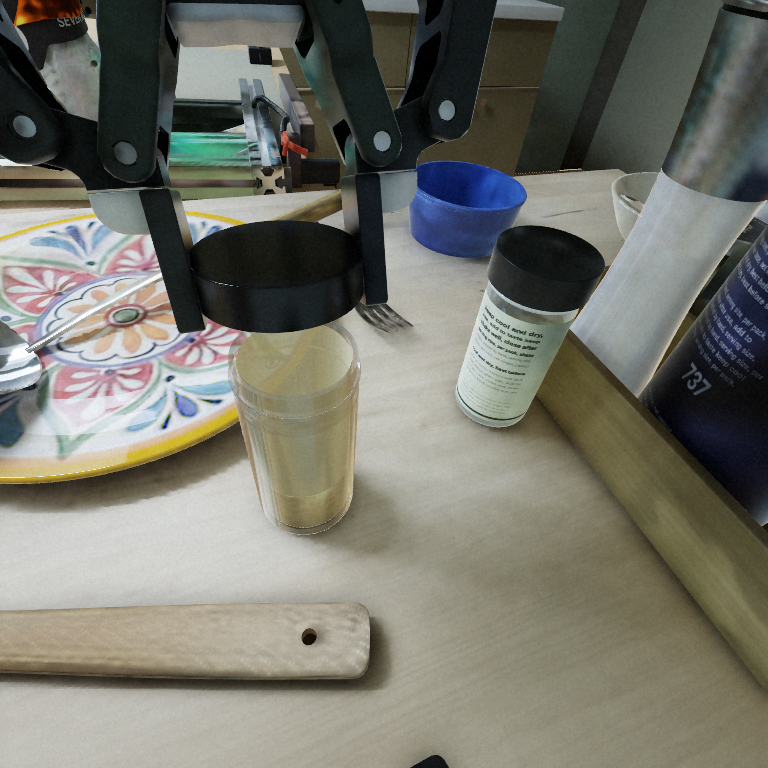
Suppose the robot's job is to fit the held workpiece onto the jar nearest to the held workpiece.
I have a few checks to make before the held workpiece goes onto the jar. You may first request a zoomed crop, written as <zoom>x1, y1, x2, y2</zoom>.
<zoom>140, 180, 410, 450</zoom>
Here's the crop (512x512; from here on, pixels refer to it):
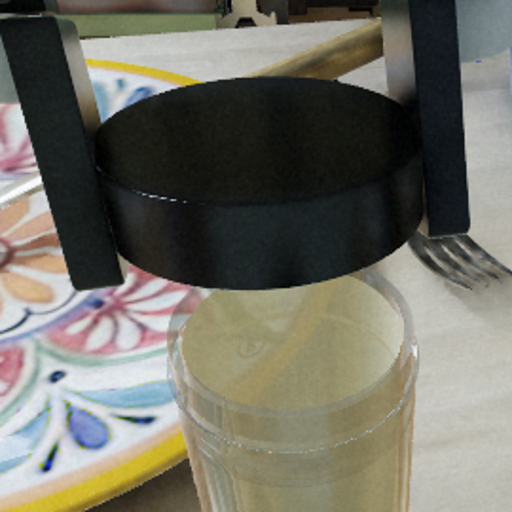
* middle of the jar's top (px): (293, 326)
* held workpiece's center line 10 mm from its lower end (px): (262, 149)
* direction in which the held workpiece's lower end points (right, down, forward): [-0.03, 0.77, 0.63]
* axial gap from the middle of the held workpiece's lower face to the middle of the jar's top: 26.4 mm
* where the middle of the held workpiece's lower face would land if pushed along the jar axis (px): (281, 326)
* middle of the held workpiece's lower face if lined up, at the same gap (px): (282, 208)
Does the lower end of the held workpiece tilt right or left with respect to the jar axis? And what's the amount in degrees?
right, 1°
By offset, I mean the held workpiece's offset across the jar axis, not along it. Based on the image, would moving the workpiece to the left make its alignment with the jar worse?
Yes
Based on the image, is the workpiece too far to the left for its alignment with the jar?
Yes
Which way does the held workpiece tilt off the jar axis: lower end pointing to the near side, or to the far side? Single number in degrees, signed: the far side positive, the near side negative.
-8
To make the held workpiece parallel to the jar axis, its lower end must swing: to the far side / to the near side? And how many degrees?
far side, 8°
